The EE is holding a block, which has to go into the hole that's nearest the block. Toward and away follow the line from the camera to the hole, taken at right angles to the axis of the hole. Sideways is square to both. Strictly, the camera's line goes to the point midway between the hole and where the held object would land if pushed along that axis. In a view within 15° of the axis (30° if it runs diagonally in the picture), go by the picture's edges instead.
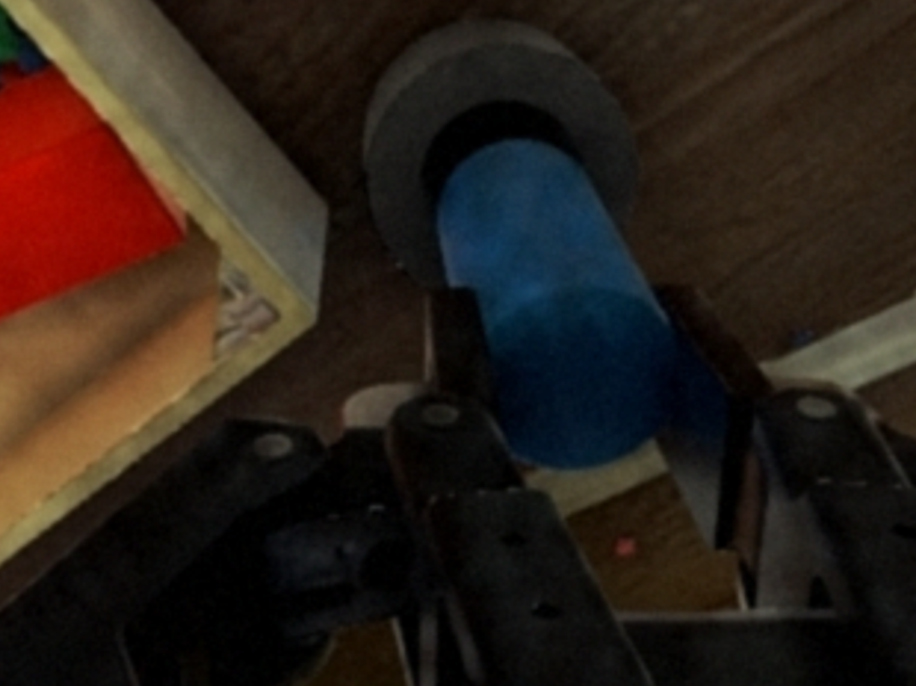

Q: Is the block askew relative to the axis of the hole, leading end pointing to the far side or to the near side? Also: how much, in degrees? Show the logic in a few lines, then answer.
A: Leading end at (515, 213)
50 mm back along its center line: (564, 347)
If it were straight, that would be at (559, 319)
The difference has a component of 27.7 px to the far side
At about 6.41 px/mm, that's 27.7 / 6.41 = 4.3 mm
Its rear end leans asin(4.3 / 50) = 5° that way, so its leading end points to the near side
=> near side, 5°

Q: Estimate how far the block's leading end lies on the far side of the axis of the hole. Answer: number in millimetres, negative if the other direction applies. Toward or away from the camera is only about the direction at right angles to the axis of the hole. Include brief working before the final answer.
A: Leading end at (515, 213), hole at (501, 181)
Gap along the axis ≈ 1.6 mm
Pushed straight in, it lands at (514, 210)
Its miss has a component of 31.8 px to the far side
Scale that way ≈ 5.17 px/mm
Offset = 31.8 / 5.17 = 6.2 mm
=> 6.2
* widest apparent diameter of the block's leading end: 159 px
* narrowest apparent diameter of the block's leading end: 144 px
